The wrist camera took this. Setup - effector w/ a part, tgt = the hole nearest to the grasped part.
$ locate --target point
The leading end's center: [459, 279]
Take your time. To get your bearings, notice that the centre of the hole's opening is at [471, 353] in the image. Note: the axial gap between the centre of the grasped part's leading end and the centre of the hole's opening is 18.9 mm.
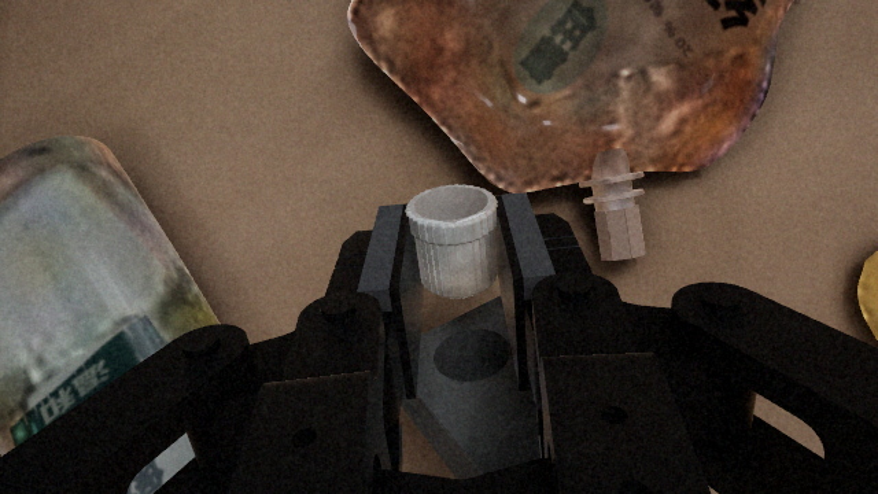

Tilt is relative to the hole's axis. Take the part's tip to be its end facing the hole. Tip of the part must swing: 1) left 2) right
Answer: 2
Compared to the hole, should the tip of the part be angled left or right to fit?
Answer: Right.
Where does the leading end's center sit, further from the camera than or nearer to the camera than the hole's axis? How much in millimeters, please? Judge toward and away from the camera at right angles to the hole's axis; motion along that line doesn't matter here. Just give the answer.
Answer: 2 mm further
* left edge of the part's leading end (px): [420, 284]
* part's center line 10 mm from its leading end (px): [454, 237]
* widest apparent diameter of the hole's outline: 77 px
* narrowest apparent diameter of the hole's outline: 51 px
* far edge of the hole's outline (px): [467, 329]
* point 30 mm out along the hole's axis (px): [449, 238]
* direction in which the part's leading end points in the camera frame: [0.10, 0.87, 0.49]
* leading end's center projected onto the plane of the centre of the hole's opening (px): [472, 348]
